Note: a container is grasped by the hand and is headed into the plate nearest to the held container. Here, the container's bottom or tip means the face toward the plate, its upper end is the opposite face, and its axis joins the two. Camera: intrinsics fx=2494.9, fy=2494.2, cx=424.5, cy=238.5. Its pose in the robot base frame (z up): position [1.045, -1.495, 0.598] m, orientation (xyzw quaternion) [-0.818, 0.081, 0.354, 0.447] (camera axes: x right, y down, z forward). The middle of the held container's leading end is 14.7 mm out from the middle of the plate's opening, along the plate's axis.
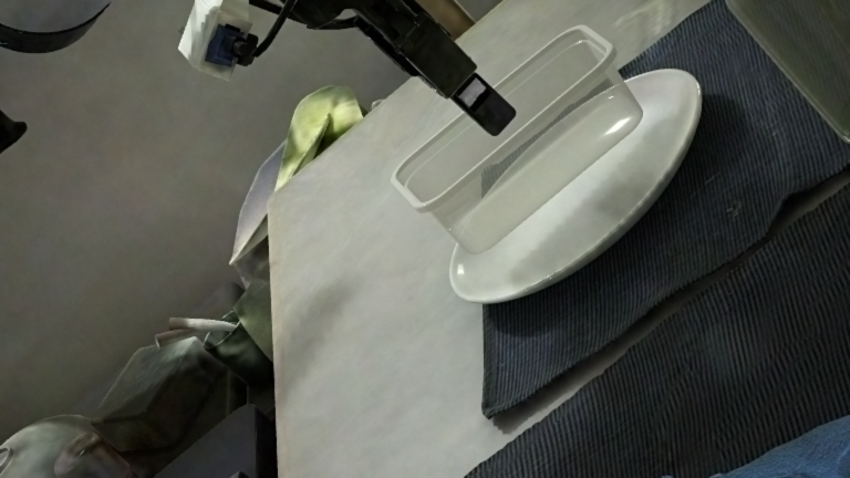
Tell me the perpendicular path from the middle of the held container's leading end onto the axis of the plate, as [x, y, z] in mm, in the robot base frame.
[7.6, 3.1, 0.0]
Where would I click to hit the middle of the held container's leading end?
[547, 174]
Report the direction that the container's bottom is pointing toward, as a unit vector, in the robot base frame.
[-0.06, -0.06, -1.00]
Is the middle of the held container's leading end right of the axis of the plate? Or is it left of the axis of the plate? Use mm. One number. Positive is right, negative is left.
-8.2
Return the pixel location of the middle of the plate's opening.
[573, 182]
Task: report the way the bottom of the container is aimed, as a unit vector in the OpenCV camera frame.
[0.59, 0.73, 0.33]
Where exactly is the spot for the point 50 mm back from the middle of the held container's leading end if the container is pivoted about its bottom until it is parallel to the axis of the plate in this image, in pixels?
[495, 117]
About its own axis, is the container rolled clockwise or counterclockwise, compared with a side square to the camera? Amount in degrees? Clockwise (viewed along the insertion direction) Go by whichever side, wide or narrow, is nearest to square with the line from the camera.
counterclockwise, 5.0 degrees
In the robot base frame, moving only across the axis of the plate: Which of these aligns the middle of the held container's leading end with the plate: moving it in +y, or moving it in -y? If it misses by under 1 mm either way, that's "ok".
+y
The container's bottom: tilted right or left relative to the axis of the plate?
left
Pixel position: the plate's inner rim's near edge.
[614, 226]
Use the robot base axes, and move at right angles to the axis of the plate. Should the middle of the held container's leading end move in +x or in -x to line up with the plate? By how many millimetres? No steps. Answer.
+x, 7.6 mm
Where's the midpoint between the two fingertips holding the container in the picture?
[503, 125]
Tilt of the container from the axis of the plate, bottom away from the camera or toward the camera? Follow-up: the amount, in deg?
toward, 1.1 degrees
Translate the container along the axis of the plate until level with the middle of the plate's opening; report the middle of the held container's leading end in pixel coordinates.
[563, 190]
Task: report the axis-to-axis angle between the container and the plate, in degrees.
4.8 degrees
